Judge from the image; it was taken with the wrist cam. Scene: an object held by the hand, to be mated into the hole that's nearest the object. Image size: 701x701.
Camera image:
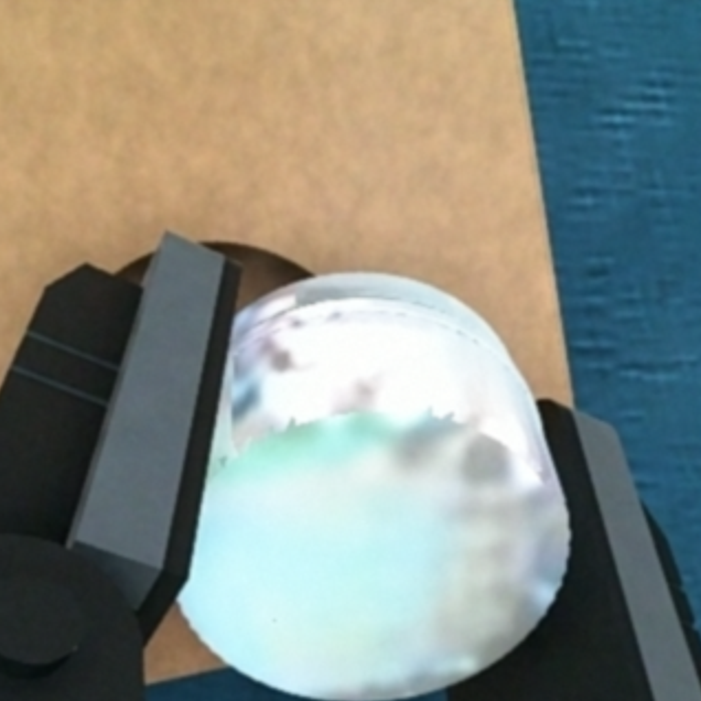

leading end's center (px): [352, 428]
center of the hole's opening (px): [220, 401]
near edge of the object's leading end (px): [370, 270]
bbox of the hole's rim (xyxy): [61, 241, 378, 539]
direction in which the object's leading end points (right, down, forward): [-0.04, -0.60, 0.80]
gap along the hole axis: 26.1 mm
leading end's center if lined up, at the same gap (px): [199, 509]
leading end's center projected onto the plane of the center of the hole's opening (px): [341, 334]
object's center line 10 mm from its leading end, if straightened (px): [358, 479]
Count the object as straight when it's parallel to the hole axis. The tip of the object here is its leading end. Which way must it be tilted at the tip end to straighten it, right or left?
right
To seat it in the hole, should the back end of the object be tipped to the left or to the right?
left
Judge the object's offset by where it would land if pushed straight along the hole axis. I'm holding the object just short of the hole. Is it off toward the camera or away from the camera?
It's off toward the camera.
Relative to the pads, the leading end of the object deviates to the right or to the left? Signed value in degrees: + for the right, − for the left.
-1
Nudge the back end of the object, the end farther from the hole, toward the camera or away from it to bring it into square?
Toward the camera
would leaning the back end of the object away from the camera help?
no
